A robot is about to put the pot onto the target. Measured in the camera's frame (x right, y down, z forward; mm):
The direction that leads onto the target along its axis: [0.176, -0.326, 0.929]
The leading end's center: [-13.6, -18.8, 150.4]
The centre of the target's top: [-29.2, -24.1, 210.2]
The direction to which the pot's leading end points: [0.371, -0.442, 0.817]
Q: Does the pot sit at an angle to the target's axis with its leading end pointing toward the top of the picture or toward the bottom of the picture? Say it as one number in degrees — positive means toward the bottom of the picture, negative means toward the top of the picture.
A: -8
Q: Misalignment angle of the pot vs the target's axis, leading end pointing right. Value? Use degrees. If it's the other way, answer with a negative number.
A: 12
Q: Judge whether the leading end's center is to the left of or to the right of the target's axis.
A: right
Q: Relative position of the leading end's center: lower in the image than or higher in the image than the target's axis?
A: higher
